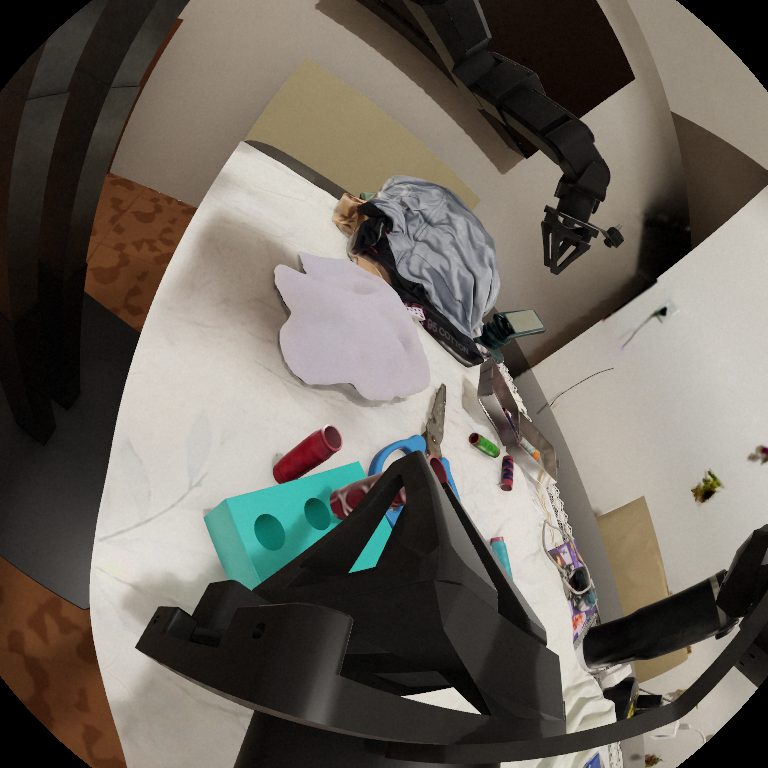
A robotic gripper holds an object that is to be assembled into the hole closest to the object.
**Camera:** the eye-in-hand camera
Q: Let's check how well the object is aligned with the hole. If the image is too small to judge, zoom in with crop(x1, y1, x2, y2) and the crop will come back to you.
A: crop(300, 480, 400, 580)
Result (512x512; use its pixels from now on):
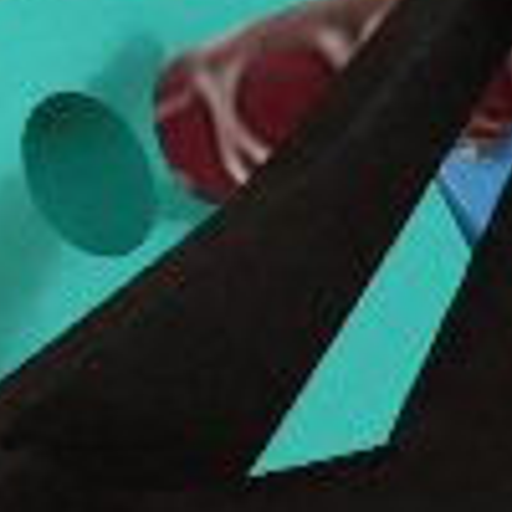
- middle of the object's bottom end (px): (203, 128)
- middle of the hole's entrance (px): (90, 173)
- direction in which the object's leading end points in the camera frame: [-0.74, 0.43, 0.52]
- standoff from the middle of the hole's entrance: 10 mm
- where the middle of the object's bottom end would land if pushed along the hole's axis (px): (143, 156)
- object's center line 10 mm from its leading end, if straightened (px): (267, 98)
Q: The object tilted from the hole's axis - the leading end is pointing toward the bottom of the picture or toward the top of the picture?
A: up
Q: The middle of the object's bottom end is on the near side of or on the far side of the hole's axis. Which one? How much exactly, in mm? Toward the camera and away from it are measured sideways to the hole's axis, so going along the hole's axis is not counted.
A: 7 mm to the far side
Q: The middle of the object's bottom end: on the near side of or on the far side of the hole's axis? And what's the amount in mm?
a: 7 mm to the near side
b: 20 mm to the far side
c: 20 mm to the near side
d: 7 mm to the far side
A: d
